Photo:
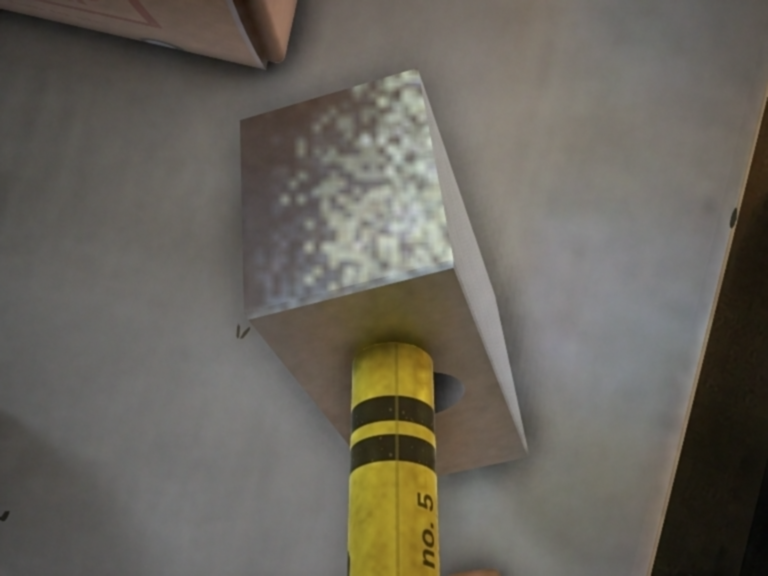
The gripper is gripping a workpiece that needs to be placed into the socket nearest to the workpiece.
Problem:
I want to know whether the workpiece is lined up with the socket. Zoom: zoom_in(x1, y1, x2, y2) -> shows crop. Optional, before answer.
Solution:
zoom_in(180, 116, 640, 576)
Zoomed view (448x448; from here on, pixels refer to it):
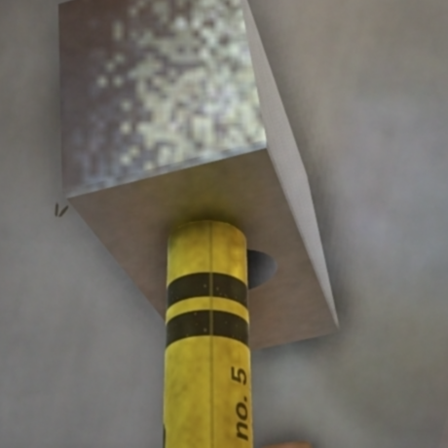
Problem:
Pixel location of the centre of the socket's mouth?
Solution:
[231, 272]
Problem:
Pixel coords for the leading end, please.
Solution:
[207, 238]
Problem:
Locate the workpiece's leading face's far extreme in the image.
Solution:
[210, 257]
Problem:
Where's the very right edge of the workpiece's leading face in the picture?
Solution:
[246, 237]
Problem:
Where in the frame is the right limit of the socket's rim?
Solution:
[277, 266]
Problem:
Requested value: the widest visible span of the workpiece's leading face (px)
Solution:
78
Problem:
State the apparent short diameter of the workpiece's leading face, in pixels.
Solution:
39
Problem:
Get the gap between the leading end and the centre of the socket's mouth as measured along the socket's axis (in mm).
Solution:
0.5
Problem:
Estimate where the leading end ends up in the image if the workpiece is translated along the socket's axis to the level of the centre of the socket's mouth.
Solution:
[206, 234]
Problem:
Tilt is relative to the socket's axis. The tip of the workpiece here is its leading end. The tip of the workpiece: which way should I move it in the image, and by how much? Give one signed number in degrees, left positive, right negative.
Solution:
6°
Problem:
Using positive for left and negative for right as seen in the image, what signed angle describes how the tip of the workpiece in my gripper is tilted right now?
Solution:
-6°
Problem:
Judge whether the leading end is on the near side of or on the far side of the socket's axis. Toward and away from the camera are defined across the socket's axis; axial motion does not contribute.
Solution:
near side
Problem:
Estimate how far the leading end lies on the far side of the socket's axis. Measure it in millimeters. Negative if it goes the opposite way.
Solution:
-9.3
